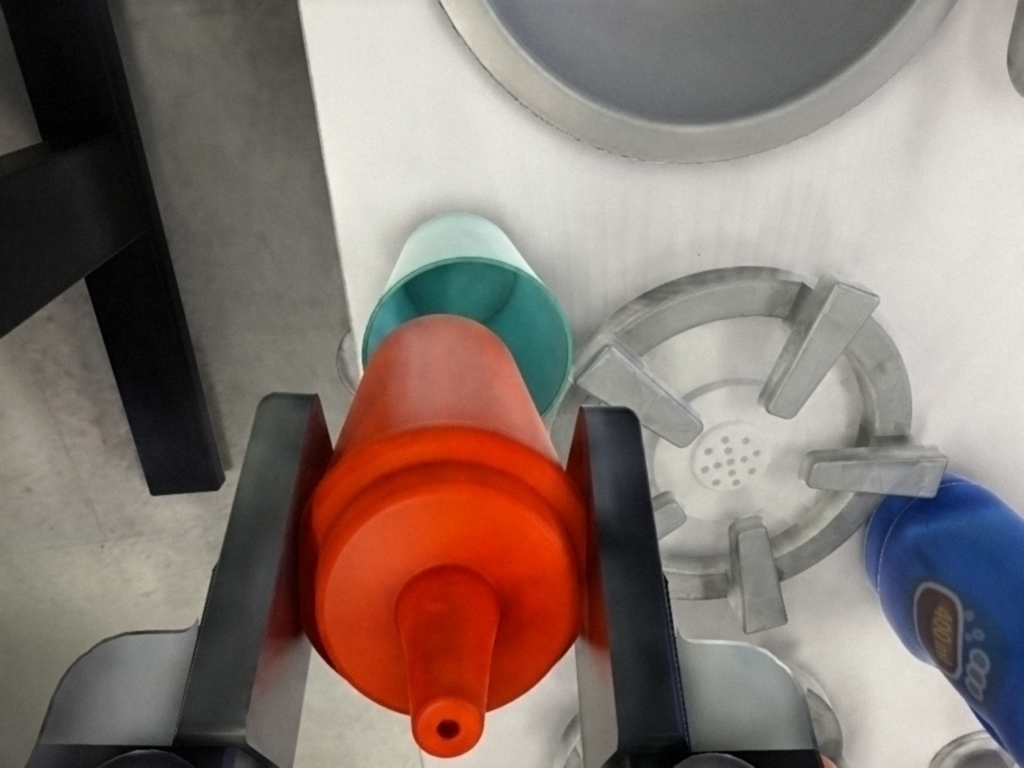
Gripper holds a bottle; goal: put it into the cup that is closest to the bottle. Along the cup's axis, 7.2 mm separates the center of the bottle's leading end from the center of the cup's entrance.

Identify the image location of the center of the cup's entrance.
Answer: (468, 359)
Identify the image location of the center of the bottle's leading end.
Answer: (442, 390)
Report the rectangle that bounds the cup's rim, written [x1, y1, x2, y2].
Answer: [368, 262, 567, 445]
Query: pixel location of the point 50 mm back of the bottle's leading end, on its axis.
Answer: (444, 467)
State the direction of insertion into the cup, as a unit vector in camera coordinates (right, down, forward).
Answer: [-0.10, -0.44, 0.89]
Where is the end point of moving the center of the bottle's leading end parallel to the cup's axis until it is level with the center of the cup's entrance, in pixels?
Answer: (441, 376)
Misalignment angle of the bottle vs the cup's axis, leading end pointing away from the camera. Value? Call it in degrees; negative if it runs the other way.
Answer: 12
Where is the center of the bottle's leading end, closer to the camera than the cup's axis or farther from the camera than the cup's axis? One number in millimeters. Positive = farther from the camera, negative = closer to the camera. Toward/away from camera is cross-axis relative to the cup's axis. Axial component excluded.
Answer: 3.9
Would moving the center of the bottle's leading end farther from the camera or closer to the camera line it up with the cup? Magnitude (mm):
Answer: Closer, 3.9 mm
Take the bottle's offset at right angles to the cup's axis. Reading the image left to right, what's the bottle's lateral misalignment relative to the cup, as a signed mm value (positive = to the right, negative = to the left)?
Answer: -6.4 mm
